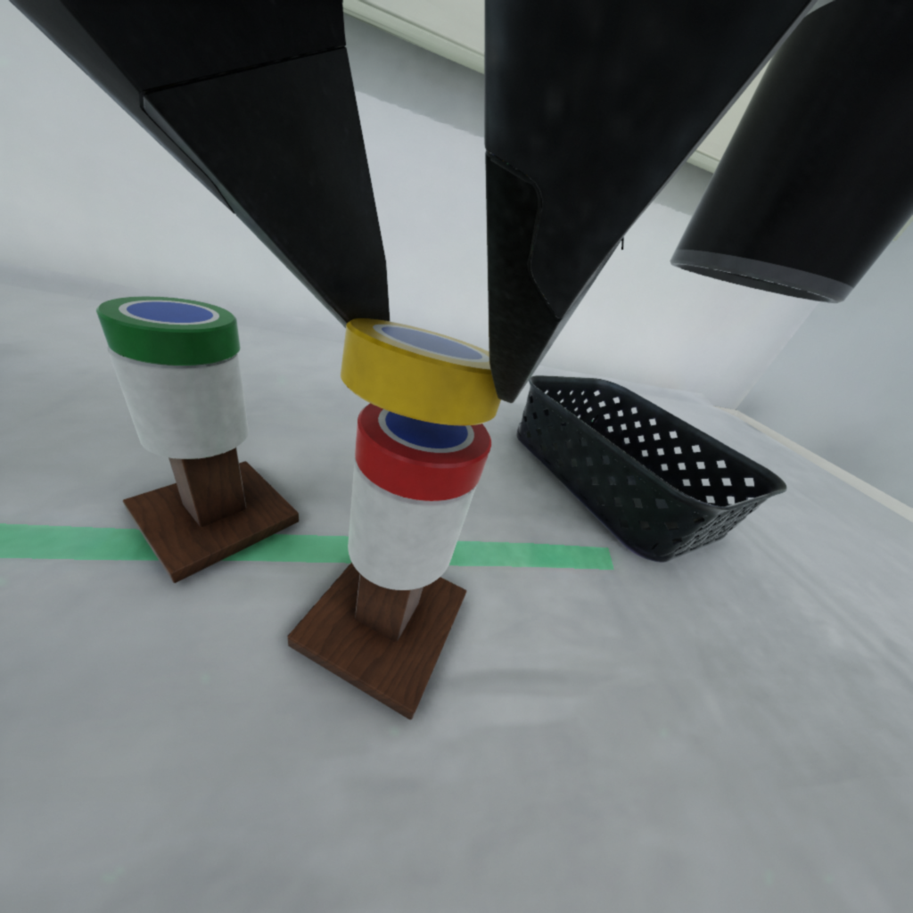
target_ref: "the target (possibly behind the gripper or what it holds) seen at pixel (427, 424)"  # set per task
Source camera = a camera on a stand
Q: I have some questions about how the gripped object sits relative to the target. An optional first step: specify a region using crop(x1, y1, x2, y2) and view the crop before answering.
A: crop(170, 260, 500, 590)
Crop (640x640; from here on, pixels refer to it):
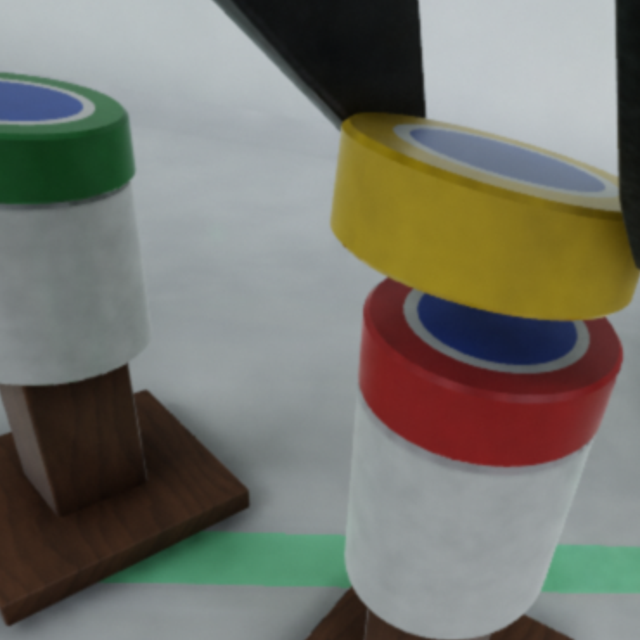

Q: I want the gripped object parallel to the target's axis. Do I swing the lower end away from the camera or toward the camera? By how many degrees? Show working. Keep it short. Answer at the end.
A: Lower end at [487, 256]
10 mm back along its center line: [504, 182]
If it were straight, that would be at [501, 184]
The difference has a component of 3.1 px away from the camera
At about 2.48 px/mm, that's 3.1 / 2.48 = 1.2 mm
Its top leans asin(1.2 / 10) = 7° that way, so its lower end points toward the camera
So: away, 7°

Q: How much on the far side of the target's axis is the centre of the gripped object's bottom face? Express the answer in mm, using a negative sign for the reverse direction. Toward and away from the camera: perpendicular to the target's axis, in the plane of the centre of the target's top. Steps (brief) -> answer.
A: Lower end at [487, 256], target at [499, 318]
Gap along the axis ≈ 12.8 mm
Pushed straight on, it lands at [472, 336]
Its miss has a component of 23.0 px toward the camera
Scale that way ≈ 3.34 px/mm
Offset = 23.0 / 3.34 = 6.9 mm
So: -6.9
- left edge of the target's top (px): [366, 291]
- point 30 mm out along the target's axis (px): [541, 119]
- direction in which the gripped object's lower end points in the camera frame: [-0.27, 0.86, 0.43]
